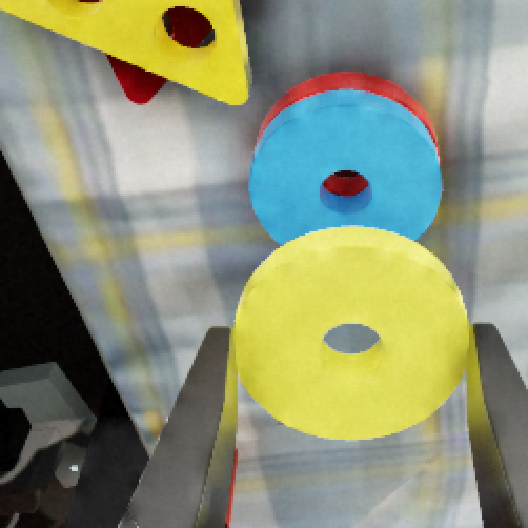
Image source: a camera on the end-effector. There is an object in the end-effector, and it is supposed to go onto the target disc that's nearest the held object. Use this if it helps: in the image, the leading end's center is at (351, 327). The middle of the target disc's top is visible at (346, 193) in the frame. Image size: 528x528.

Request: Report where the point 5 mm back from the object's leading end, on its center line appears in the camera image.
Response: (351, 342)

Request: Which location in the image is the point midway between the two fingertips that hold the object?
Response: (345, 333)

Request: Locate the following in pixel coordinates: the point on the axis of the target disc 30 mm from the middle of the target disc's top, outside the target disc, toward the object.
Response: (347, 279)

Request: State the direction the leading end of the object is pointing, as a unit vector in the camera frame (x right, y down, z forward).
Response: [-0.01, -0.50, 0.87]

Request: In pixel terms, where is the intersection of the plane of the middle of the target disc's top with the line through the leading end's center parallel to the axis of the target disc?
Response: (348, 211)

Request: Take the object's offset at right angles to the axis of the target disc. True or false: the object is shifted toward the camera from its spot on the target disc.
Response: False

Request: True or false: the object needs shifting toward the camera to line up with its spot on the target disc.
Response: True

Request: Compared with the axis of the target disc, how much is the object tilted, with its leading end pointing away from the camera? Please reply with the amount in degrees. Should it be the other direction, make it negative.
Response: 11

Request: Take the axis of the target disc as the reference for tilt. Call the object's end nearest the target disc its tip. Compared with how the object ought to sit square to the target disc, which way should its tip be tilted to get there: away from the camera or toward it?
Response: Toward it

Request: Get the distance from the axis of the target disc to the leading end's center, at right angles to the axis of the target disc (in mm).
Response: 5.2 mm
